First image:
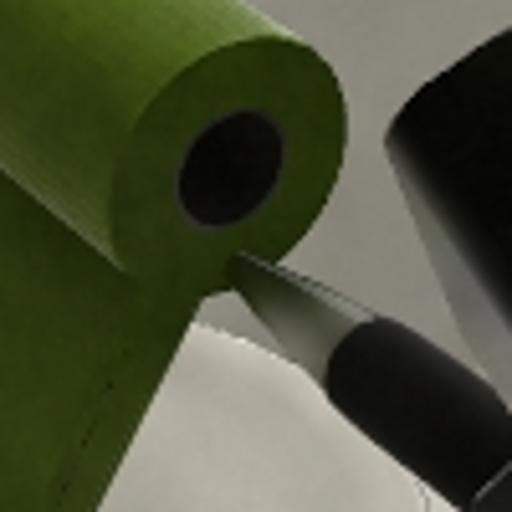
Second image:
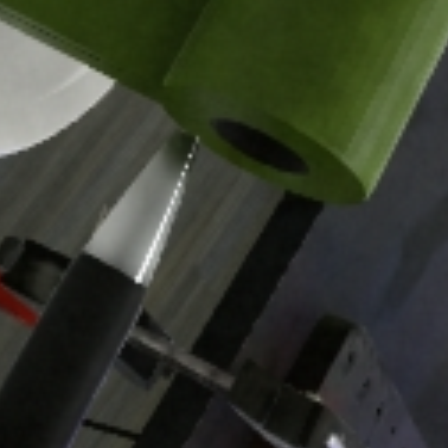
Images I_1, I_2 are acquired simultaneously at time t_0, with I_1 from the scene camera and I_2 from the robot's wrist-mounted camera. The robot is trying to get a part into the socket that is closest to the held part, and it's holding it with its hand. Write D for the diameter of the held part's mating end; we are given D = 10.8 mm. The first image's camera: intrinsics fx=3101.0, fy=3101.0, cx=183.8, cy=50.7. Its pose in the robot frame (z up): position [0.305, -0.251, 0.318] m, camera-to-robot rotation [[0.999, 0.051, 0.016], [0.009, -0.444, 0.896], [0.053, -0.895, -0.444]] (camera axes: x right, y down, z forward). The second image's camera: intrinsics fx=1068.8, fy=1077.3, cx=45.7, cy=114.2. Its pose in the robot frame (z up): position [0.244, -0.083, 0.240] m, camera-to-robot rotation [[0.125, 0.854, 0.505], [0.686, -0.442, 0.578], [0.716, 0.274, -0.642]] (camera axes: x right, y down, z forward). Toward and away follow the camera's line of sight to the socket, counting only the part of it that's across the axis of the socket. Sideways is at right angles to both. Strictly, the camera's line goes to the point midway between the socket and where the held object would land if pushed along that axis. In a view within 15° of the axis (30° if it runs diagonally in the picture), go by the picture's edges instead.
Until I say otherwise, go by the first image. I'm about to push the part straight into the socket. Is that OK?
No. Tilt the part's back end 3.9° toward the viewer, pivoting on its leading end. Move the part 6.9 mm toward the top of the picture and 6.8 mm toward the viewer. Then push it straight in.
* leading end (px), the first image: (237, 265)
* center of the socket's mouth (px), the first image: (231, 169)
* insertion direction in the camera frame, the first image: [-0.55, -0.40, 0.73]
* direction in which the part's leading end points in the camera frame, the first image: [-0.60, -0.42, 0.69]
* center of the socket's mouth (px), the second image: (258, 146)
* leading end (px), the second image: (187, 136)
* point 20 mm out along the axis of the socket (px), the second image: (179, 293)
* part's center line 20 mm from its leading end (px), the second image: (110, 276)
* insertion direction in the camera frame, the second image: [0.50, -0.84, 0.20]
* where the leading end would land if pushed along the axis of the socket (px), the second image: (194, 124)
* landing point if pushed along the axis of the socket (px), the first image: (226, 257)
